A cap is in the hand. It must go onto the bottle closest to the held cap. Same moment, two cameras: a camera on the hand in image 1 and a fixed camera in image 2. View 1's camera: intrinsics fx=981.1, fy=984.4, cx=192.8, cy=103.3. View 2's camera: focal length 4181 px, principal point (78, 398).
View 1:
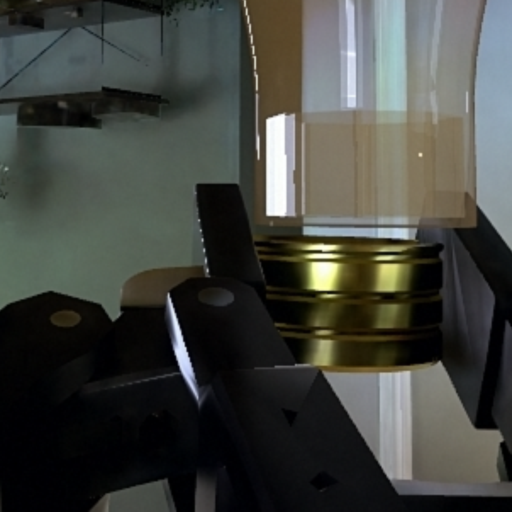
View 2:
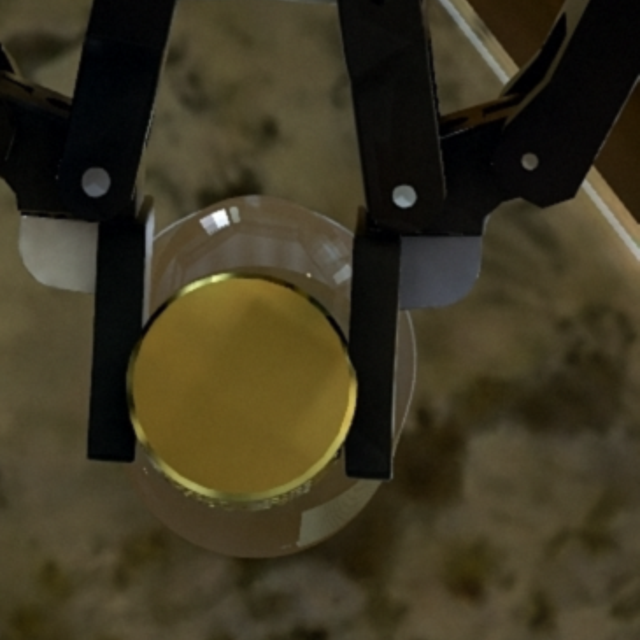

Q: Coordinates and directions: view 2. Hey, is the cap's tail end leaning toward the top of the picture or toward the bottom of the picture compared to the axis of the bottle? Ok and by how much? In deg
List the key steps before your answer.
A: Leading end at (243, 399)
10 mm back along its center line: (242, 392)
If it were straight, that would be at (243, 392)
The difference has a component of 0.0 px toward the bottom of the picture
At about 6.58 px/mm, that's 0.0 / 6.58 = 0.0 mm
Its tail end leans asin(0.0 / 10) = 0° that way
Answer: 0°
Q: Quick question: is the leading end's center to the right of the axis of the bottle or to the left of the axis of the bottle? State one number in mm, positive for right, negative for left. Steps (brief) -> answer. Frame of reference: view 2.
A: Leading end at (243, 399), bottle at (255, 298)
Gap along the axis ≈ 2.8 mm
Pushed straight on, it lands at (243, 401)
Its miss has a component of 12.5 px left
Scale that way ≈ 6.5 px/mm
Offset = 12.5 / 6.5 = 1.9 mm
Answer: -1.9
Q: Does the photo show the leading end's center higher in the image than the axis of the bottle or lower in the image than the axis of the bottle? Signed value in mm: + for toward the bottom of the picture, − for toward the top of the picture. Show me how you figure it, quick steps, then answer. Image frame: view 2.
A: Leading end at (243, 399), bottle at (255, 298)
Gap along the axis ≈ 2.8 mm
Pushed straight on, it lands at (243, 401)
Its miss has a component of 103.6 px toward the bottom of the picture
Scale that way ≈ 6.44 px/mm
Offset = 103.6 / 6.44 = 16.1 mm
Answer: 16.1
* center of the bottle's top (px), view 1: (363, 224)
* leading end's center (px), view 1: (335, 239)
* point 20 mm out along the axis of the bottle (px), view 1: (364, 363)
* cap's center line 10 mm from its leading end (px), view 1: (334, 301)
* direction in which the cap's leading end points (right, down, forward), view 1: [0.02, -1.00, 0.10]
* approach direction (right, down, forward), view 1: [0.01, -1.00, 0.10]
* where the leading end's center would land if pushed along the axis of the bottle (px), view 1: (335, 222)
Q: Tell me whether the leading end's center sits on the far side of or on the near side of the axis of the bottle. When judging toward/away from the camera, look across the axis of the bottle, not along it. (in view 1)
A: far side
